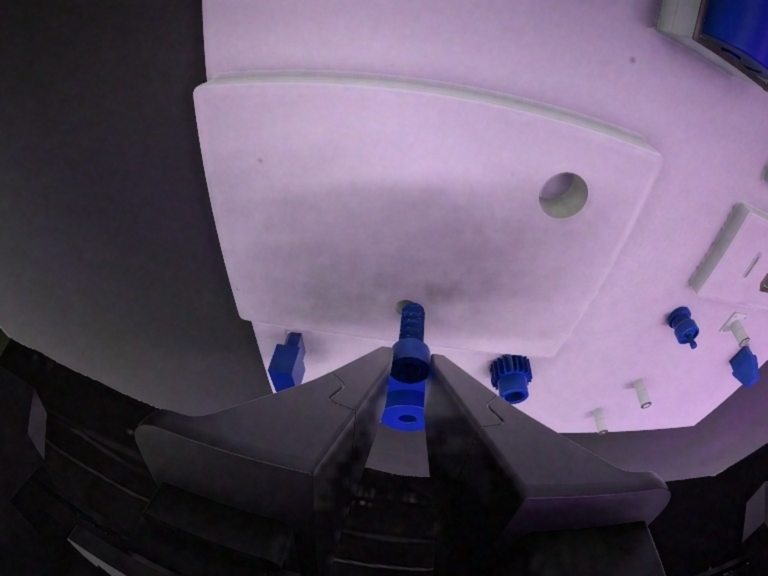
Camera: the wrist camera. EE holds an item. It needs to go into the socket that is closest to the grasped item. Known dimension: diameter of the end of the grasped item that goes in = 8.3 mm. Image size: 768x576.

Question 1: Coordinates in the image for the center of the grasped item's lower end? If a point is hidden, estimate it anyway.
[413, 311]
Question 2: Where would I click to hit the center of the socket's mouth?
[406, 308]
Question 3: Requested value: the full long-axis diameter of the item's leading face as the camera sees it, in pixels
23
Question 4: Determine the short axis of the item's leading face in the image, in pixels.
18
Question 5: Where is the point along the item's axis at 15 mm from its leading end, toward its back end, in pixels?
[412, 340]
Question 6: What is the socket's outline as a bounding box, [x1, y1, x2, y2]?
[394, 300, 417, 316]
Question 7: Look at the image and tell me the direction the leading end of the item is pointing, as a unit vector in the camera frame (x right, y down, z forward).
[0.09, -0.58, 0.81]
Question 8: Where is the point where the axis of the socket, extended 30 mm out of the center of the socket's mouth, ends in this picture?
[401, 371]
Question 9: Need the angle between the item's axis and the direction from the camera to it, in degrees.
39
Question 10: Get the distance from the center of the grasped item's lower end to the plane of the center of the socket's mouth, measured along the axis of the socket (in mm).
9.5
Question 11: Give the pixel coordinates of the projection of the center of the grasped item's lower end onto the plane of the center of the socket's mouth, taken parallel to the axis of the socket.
[414, 293]
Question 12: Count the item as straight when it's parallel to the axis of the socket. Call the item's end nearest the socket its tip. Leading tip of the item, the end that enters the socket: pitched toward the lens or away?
Away
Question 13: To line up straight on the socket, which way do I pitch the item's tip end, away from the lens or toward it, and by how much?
Toward the lens, 7°
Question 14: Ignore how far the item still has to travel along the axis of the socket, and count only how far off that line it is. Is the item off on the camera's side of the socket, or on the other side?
the camera's side
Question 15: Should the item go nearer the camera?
No
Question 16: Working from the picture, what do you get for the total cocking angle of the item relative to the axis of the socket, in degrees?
7
